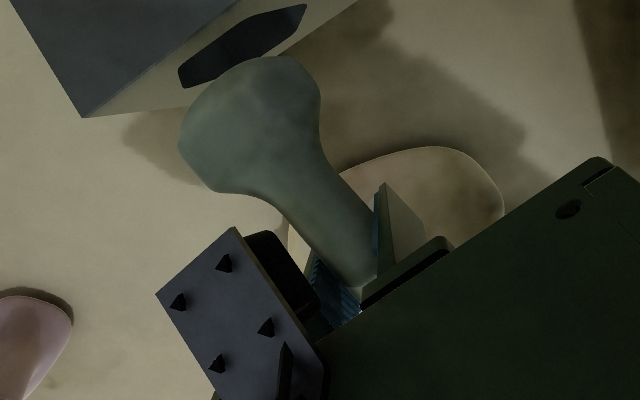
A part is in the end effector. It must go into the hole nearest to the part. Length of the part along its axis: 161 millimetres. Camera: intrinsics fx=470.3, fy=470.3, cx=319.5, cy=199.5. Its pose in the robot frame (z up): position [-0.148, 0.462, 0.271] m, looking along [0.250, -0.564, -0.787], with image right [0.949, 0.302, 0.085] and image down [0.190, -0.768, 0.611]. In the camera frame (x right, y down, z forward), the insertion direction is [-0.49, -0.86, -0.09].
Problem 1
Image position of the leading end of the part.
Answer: (217, 88)
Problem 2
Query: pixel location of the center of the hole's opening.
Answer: (242, 48)
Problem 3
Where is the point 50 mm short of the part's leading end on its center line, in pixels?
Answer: (306, 189)
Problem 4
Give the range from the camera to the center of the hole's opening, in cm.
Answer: 19.7 cm
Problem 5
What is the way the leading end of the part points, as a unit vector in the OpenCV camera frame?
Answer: [-0.66, -0.75, -0.07]
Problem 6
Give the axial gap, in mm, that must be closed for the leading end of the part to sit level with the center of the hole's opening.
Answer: 11.1 mm
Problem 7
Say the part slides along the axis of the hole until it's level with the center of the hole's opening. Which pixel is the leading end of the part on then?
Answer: (201, 61)
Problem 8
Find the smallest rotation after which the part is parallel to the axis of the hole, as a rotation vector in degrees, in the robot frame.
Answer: [3, -5, -10]
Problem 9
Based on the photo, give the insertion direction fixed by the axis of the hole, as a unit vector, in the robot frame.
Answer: [-0.66, 0.57, -0.50]
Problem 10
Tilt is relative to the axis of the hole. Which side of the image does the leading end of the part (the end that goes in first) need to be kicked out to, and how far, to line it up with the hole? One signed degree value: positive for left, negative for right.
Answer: -11°
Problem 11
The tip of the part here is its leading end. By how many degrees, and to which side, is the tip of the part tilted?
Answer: 11° to the left
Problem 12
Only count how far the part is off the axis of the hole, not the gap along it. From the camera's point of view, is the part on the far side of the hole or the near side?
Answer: The near side
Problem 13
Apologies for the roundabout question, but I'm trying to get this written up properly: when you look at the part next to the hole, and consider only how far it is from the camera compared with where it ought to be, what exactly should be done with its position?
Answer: Move it farther from the camera
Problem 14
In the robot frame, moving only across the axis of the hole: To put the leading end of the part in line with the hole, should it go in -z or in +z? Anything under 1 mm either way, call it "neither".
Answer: -z
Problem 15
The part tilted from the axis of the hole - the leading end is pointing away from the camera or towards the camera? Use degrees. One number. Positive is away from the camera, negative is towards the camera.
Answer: 1
